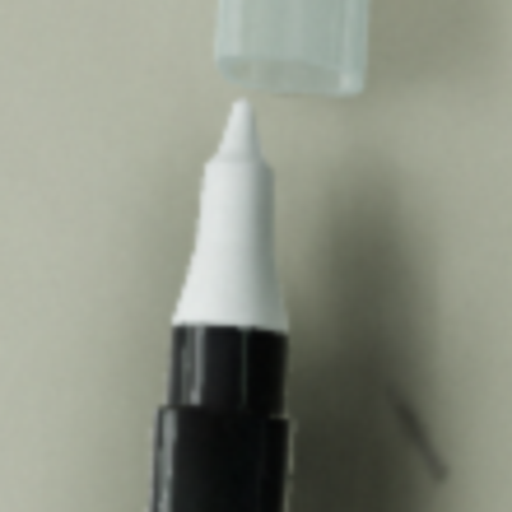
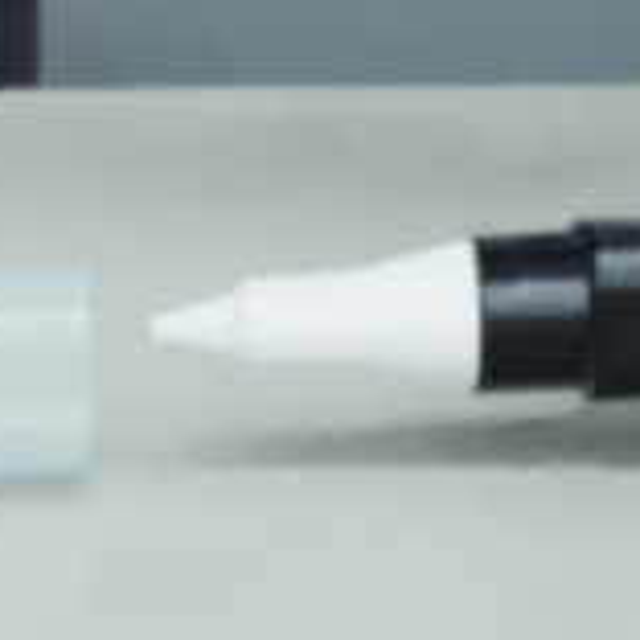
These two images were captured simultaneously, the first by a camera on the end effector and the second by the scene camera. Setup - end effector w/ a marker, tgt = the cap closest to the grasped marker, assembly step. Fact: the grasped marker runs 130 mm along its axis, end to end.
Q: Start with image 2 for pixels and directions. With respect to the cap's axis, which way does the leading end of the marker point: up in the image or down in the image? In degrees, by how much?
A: 1.3 deg down
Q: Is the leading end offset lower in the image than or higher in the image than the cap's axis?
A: higher
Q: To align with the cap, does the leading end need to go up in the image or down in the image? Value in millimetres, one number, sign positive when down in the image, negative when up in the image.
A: 2
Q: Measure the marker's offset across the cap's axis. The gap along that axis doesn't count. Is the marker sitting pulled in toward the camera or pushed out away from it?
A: Pulled in toward the camera, 3 mm.
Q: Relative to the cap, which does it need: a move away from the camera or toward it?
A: away
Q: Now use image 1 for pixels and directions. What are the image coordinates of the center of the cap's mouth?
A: (290, 76)
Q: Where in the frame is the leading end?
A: (243, 98)
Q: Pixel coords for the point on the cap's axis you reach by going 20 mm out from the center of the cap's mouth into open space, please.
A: (271, 335)
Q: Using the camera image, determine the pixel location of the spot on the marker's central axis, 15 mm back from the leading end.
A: (232, 297)
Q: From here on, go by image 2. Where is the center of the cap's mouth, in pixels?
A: (91, 369)
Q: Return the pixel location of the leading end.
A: (143, 330)
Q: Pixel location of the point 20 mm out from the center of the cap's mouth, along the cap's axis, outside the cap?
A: (463, 360)
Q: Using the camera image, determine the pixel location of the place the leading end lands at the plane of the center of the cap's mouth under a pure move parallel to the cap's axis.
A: (91, 331)
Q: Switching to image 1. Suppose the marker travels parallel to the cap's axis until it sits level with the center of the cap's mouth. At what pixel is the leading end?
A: (245, 64)
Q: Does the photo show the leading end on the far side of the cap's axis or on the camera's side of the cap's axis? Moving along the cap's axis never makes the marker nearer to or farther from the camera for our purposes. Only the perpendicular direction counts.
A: camera's side
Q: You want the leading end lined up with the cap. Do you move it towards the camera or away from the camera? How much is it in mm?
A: 2 mm away
